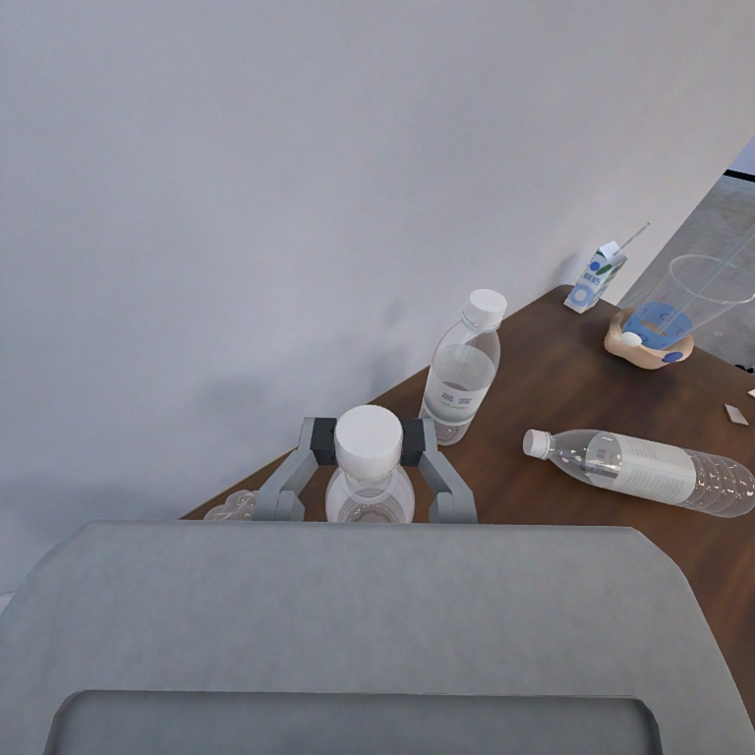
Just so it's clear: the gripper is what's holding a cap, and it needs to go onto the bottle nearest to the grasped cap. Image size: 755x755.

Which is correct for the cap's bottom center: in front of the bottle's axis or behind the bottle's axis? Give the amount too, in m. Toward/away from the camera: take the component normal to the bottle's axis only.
0.0001 m behind
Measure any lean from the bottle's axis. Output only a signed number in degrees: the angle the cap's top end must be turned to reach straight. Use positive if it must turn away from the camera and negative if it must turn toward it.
-10
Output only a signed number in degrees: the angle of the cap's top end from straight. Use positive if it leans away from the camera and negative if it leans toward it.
10
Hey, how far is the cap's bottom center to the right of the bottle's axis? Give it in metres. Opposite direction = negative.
0.0005
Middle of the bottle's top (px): [368, 472]
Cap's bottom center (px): [368, 452]
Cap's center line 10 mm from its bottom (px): [368, 439]
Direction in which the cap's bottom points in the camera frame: [-0.02, 0.75, 0.66]
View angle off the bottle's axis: 20°
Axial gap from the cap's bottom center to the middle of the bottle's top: 0.0268 m
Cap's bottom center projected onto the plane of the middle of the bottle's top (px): [369, 472]
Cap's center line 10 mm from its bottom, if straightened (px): [368, 443]
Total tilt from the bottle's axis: 10°
